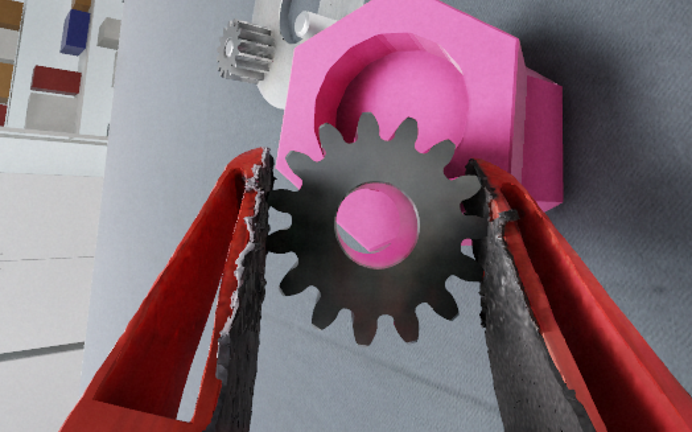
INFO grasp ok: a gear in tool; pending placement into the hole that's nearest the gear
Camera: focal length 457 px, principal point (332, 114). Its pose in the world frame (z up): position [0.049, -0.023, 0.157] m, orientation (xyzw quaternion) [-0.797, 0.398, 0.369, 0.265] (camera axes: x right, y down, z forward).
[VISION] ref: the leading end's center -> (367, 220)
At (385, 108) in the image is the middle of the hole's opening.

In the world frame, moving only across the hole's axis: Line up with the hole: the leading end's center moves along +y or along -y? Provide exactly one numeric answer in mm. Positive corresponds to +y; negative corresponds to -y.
22.9
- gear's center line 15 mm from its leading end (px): (372, 222)

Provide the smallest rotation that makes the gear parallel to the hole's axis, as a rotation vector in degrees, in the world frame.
[-20, -16, 2]
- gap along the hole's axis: 16.4 mm
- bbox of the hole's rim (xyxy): [314, 32, 469, 190]

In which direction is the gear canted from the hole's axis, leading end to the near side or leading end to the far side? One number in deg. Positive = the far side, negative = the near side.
25

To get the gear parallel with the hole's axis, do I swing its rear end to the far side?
yes

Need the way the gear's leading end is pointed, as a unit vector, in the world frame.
[-0.53, 0.59, -0.61]
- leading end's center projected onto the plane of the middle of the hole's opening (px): (390, 222)
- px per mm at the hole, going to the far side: 3.2
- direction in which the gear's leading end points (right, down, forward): [0.01, 0.20, 0.98]
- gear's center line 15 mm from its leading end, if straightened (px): (341, 218)

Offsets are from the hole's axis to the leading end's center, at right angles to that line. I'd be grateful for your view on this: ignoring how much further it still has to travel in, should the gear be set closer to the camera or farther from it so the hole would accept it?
farther

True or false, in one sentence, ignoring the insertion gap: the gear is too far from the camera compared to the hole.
False, it is not too far from the camera.
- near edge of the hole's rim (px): (463, 135)

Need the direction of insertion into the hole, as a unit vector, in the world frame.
[-0.34, 0.30, -0.89]
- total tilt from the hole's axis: 26 deg
